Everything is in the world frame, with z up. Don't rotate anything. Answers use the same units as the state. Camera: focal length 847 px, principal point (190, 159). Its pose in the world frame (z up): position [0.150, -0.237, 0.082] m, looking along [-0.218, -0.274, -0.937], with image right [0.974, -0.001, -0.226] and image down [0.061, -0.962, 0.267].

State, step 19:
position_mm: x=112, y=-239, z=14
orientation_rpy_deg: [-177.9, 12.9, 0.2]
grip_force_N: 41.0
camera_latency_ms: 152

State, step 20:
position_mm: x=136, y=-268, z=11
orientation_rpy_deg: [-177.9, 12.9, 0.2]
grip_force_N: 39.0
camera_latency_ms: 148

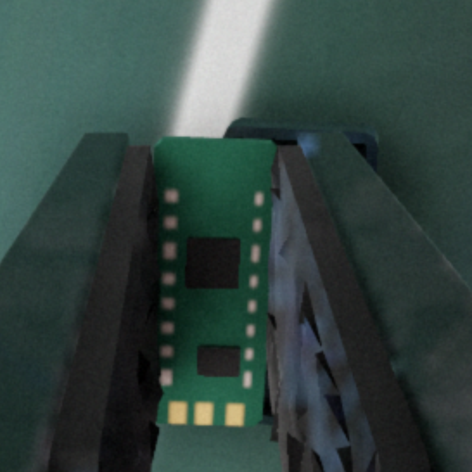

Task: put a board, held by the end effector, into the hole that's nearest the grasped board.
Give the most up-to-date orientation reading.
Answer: [-177.9, 12.9, 0.2]
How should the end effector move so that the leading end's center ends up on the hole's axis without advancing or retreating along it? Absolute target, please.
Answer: x=143, y=-271, z=11
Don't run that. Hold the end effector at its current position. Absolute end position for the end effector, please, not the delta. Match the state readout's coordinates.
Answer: x=136, y=-268, z=11
